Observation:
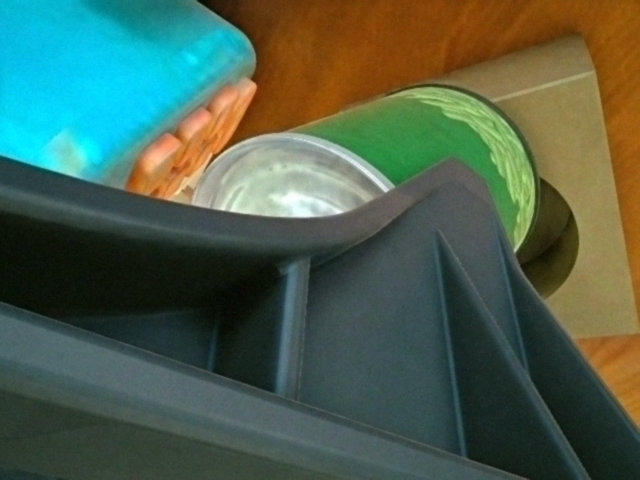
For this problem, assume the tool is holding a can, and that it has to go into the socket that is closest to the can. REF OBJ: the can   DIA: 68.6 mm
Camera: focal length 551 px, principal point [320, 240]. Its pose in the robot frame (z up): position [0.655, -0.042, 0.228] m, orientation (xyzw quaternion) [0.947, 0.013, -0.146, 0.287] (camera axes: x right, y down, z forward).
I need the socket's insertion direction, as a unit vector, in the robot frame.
[0.00, 0.00, -1.00]
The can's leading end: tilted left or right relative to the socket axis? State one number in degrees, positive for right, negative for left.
16.2
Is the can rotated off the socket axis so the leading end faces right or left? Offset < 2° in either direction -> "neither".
Right
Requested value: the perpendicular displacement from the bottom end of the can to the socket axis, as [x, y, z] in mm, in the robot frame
[16.1, -29.8, 0.0]
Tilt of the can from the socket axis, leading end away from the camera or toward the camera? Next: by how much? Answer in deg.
8.4° away
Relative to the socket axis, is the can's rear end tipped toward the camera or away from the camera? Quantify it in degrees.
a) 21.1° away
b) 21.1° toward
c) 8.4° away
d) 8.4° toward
d
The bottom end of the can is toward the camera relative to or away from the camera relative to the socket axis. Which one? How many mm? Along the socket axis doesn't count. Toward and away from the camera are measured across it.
28.6 mm toward
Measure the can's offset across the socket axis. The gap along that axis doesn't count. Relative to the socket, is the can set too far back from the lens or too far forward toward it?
Too far forward toward the lens, 28.6 mm.
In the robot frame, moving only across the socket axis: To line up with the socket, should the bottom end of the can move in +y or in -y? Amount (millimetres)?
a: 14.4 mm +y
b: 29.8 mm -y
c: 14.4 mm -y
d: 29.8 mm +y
b
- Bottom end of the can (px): [432, 188]
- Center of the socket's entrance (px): [476, 244]
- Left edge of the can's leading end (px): [344, 166]
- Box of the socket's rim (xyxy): [384, 159, 578, 316]
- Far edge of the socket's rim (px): [462, 314]
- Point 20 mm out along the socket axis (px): [472, 276]
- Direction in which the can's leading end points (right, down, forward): [0.54, -0.35, 0.77]
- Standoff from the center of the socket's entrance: 14.1 mm
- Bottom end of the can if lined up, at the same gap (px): [474, 266]
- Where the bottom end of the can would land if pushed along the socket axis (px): [437, 170]
